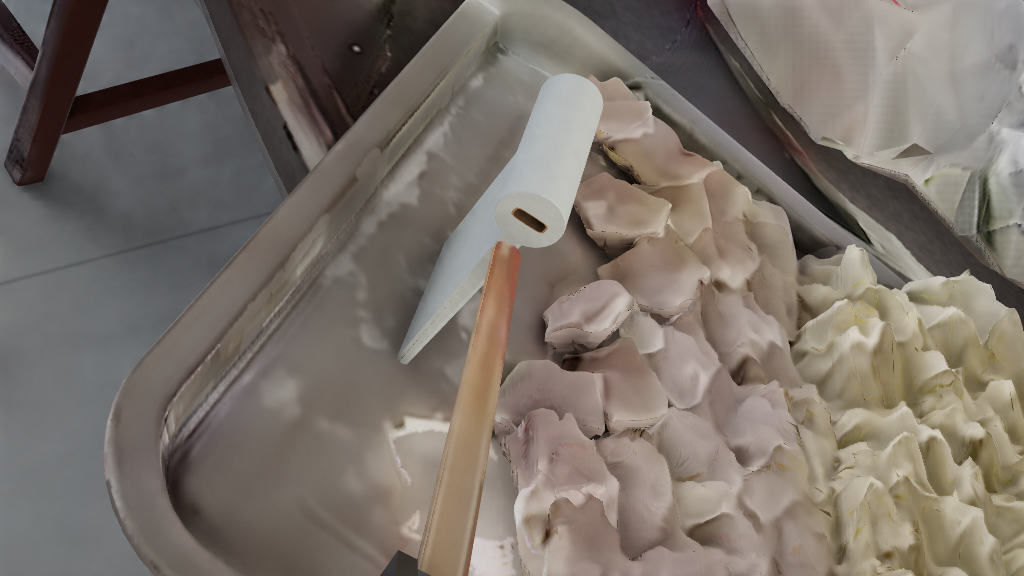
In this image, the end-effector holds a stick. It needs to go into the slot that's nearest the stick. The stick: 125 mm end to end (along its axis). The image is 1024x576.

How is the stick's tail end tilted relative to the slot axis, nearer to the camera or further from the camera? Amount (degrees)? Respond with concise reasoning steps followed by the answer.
If it were straight, the stick would be seen about 44° from end-on
It's seen about 37° from end-on
Its tail end leans 44 - 37 = 7° nearer to the camera, so its leading end points further from the camera
Answer: 7° nearer

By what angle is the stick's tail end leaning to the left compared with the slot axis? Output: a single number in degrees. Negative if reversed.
-5

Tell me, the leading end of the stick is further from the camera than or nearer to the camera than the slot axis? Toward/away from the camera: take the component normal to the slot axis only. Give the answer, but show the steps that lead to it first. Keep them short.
Leading end at [508, 246], slot at [529, 220]
Gap along the axis ≈ 7.4 mm
Pushed straight in, it lands at [516, 225]
Its miss has a component of 9.3 px further from the camera
Scale that way ≈ 3.2 px/mm
Offset = 9.3 / 3.2 = 2.9 mm
Answer: further

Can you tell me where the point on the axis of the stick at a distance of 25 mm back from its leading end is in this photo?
[494, 316]

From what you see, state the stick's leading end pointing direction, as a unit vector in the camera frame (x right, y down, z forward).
[0.12, -0.61, 0.78]

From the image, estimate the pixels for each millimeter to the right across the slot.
4.4

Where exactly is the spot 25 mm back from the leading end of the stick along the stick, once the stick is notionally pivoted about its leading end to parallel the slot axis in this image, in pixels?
[480, 324]

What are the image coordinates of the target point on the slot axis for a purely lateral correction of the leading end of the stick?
[522, 241]

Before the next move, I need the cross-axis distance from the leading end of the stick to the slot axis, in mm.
3.9
